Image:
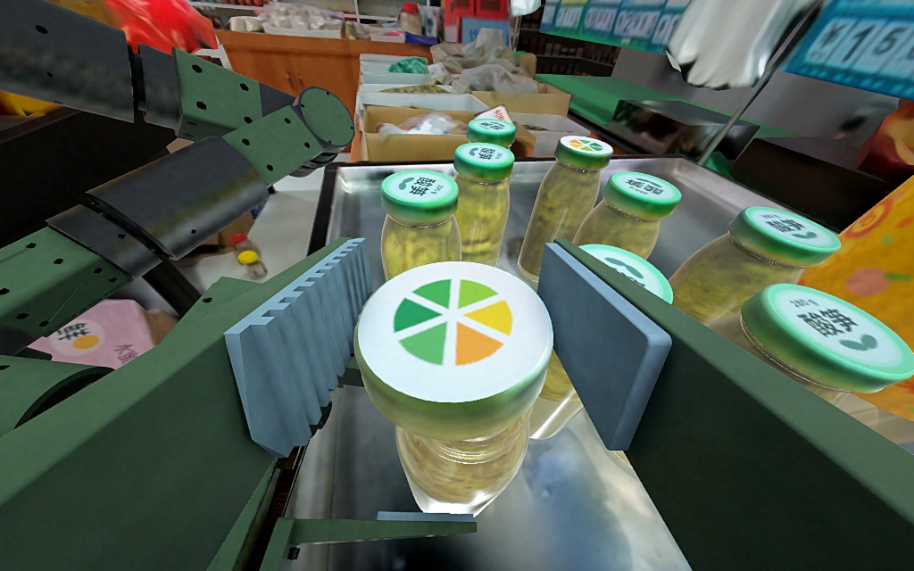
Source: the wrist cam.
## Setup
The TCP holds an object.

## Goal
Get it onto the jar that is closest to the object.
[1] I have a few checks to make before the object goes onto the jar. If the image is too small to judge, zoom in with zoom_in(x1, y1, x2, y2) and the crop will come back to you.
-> zoom_in(240, 180, 570, 510)
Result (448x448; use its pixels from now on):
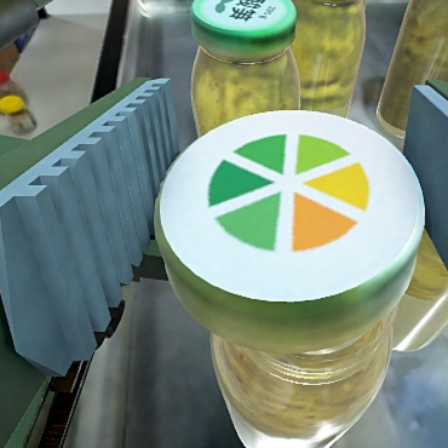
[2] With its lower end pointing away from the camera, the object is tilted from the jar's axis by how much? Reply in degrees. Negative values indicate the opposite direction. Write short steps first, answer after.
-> Lower end at (290, 223)
10 mm back along its center line: (289, 191)
If it were straight, that would be at (293, 195)
The difference has a component of 3.8 px away from the camera
At about 4.13 px/mm, that's 3.8 / 4.13 = 0.9 mm
Its back end leans asin(0.9 / 10) = 5° that way, so its lower end points toward the camera
Final answer: -5
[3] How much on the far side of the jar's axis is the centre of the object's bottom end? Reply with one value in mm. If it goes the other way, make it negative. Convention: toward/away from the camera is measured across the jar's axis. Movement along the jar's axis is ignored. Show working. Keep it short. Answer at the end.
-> Lower end at (290, 223), jar at (314, 261)
Gap along the axis ≈ 19.3 mm
Pushed straight on, it lands at (286, 265)
Its miss has a component of 8.6 px toward the camera
Scale that way ≈ 3.7 px/mm
Offset = 8.6 / 3.7 = 2.3 mm
Final answer: -2.3
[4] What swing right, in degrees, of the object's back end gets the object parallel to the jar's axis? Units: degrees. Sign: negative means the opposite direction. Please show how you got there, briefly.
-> Lower end at (290, 223)
10 mm back along its center line: (289, 191)
If it were straight, that would be at (293, 195)
The difference has a component of 4.8 px left
At about 5.09 px/mm, that's 4.8 / 5.09 = 0.9 mm
Its back end leans asin(0.9 / 10) = 5° that way, so its lower end points right
Final answer: +5
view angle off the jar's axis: 27 degrees
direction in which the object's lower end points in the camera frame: [0.02, 0.77, 0.63]
